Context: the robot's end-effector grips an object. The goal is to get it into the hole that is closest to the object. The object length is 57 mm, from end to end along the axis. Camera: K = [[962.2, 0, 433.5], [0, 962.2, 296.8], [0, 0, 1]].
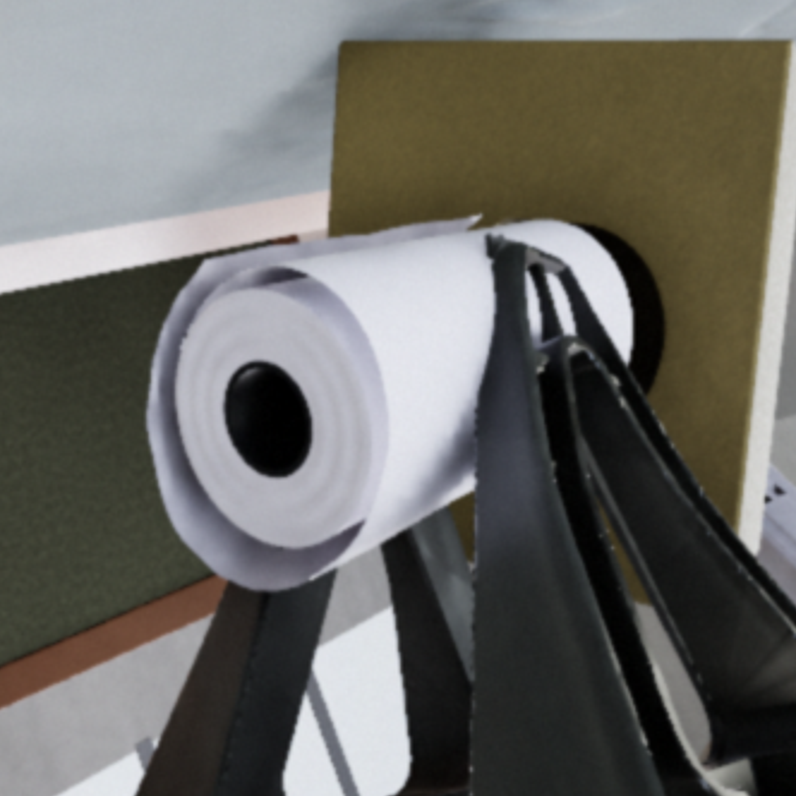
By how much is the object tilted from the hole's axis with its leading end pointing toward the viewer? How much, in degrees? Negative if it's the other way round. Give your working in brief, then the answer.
If it were straight, the object would be seen about 21° from end-on
It's seen about 31° from end-on
Its tail end leans 31 - 21 = 10° away from the viewer, so its leading end points toward the viewer
Answer: 10

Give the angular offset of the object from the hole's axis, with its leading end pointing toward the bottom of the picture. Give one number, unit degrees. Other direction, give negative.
-1

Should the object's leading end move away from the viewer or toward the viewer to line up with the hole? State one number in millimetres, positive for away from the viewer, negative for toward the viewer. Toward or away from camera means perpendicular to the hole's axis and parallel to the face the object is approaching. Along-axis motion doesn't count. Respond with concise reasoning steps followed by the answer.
Leading end at (520, 335), hole at (542, 342)
Gap along the axis ≈ 7.2 mm
Pushed straight in, it lands at (536, 330)
Its miss has a component of 2.1 px away from the viewer
Scale that way ≈ 6.01 px/mm
Offset = 2.1 / 6.01 = 0.3 mm
Answer: -0.3

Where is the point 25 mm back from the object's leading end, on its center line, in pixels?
(427, 368)

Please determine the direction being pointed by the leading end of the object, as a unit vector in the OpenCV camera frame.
[0.55, -0.14, 0.82]

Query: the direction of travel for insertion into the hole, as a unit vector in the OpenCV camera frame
[0.42, -0.06, 0.90]

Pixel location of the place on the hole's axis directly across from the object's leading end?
(526, 347)
